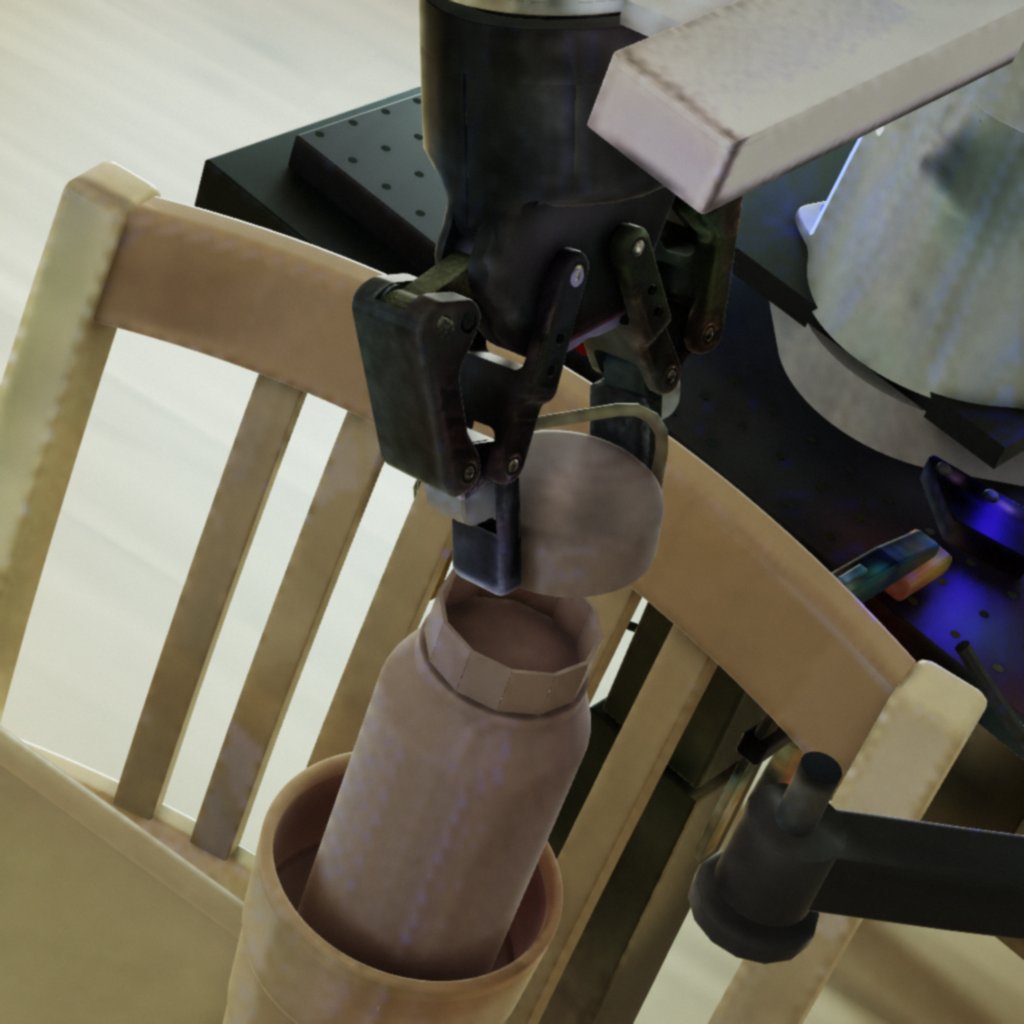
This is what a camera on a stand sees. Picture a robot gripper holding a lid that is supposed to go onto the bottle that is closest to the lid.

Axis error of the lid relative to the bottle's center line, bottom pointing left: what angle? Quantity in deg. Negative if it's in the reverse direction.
-10
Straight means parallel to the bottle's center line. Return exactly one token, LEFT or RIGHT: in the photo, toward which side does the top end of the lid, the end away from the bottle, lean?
LEFT
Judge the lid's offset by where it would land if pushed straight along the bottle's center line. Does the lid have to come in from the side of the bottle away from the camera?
No
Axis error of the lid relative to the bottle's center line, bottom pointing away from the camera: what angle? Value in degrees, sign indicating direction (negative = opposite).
-1
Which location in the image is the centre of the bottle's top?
(521, 614)
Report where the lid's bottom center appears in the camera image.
(558, 535)
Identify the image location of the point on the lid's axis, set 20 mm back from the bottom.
(566, 482)
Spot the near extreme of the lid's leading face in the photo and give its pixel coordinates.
(535, 594)
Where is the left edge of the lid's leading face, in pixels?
(462, 512)
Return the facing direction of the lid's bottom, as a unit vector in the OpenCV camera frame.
[-0.11, 0.79, 0.60]
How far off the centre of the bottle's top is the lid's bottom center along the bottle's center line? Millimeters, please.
36.9 mm
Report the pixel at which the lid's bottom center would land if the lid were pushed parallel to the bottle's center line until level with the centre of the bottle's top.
(524, 622)
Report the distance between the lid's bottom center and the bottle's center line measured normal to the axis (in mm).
3.7
